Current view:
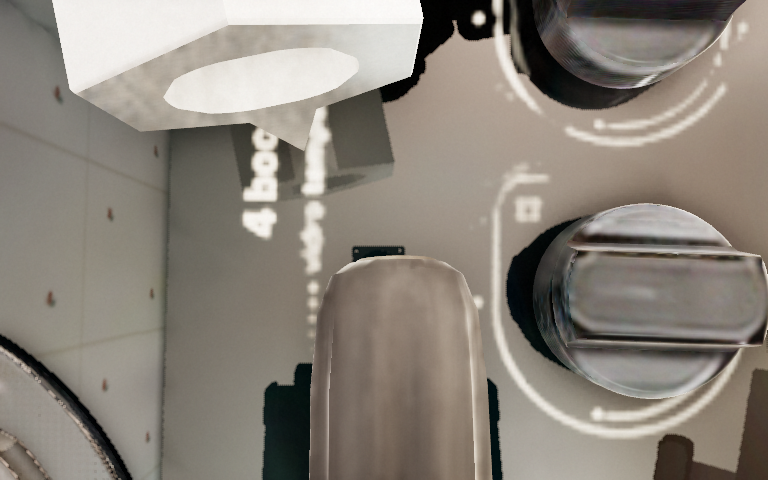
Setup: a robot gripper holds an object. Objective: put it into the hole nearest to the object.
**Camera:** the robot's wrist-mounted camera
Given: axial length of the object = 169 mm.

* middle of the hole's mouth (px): (264, 83)
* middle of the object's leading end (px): (396, 260)
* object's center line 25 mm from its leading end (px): (399, 429)
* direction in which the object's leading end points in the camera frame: [-0.02, -0.99, 0.16]
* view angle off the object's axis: 83 degrees
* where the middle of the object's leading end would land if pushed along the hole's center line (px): (357, 73)
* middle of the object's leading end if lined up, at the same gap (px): (304, 279)
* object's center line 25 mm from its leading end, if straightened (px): (430, 422)
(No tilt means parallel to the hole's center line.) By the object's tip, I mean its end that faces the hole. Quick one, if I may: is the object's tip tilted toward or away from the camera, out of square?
Away
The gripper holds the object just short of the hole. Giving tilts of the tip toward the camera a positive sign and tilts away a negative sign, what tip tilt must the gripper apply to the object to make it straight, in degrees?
+7°
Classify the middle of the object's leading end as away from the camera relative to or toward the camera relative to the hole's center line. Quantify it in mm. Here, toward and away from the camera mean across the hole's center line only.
away, 4.2 mm
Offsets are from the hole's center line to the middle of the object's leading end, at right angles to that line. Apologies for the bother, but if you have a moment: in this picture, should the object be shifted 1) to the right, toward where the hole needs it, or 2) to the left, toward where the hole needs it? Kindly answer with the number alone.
2
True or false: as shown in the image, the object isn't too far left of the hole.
True
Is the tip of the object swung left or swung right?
It's swung right.
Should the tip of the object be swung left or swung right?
It should be swung left.
